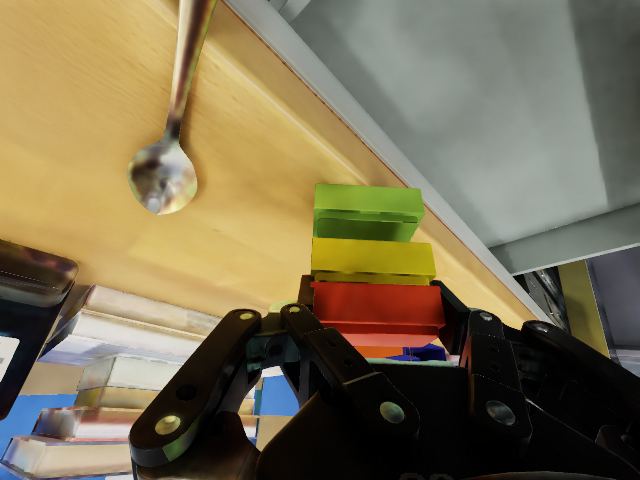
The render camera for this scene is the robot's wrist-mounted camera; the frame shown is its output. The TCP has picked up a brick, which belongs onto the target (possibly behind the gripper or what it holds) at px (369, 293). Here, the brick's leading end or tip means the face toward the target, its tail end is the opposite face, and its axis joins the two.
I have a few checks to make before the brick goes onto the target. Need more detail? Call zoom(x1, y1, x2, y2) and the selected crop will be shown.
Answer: zoom(300, 190, 520, 410)
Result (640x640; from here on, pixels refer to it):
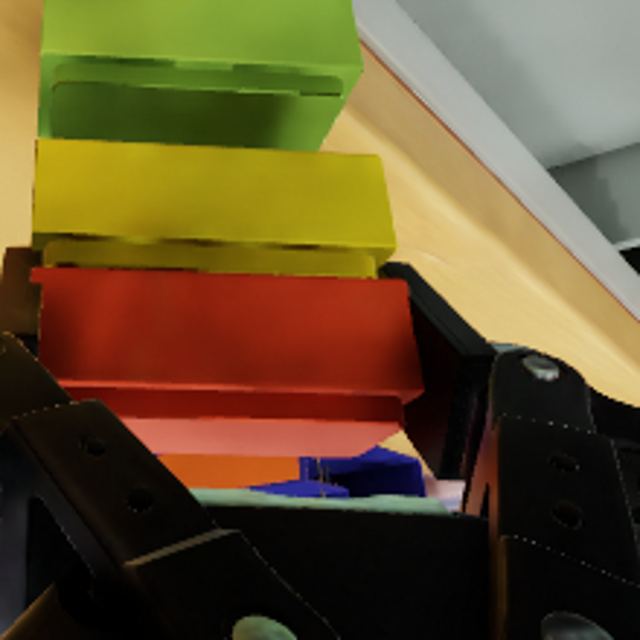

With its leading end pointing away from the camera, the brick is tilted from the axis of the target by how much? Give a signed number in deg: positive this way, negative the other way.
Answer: -1

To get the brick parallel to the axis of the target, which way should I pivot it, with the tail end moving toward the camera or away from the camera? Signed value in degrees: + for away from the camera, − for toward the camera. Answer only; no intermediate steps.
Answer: -1

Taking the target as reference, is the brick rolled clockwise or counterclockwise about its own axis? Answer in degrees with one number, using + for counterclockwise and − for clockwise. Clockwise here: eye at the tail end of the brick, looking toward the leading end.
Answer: 0

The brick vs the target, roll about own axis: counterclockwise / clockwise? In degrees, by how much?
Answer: 0°

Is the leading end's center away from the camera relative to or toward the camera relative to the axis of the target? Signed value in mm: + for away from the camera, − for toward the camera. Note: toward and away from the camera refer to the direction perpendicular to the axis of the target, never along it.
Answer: -0.1

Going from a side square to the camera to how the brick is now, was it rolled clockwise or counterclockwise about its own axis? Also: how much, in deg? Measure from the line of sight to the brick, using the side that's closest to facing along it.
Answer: Clockwise, 12°
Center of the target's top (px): (200, 300)
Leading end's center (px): (202, 304)
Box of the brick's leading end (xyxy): [27, 265, 407, 337]
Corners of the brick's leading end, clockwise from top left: (31, 265), (407, 278), (345, 337), (27, 327)
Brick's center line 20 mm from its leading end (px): (210, 415)
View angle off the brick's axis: 70°
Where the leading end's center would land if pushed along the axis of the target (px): (202, 300)
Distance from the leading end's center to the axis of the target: 0.3 mm
